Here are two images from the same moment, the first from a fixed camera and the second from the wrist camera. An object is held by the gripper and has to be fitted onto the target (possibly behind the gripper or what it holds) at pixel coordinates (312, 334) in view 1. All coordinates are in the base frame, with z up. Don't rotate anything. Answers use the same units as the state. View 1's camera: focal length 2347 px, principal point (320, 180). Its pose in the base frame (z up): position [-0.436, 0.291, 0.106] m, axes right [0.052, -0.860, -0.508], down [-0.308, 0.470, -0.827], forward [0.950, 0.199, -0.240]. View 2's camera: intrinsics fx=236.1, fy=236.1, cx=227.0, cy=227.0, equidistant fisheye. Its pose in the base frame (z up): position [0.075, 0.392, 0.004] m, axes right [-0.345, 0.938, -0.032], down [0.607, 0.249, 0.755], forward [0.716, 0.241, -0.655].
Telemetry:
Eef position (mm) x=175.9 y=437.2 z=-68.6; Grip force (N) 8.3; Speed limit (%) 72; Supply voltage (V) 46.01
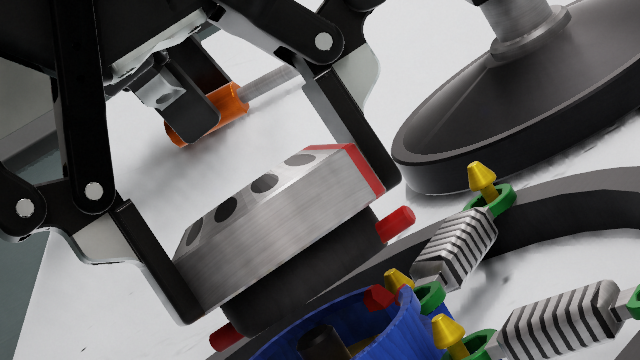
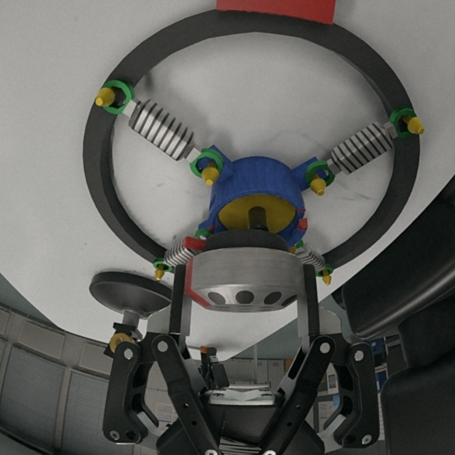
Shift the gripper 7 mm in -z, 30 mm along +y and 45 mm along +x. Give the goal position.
x=220.9 y=467.2 z=-75.6
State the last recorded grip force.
8.3 N
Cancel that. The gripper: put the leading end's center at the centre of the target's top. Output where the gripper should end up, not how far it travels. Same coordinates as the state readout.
x=171.0 y=444.1 z=-77.0
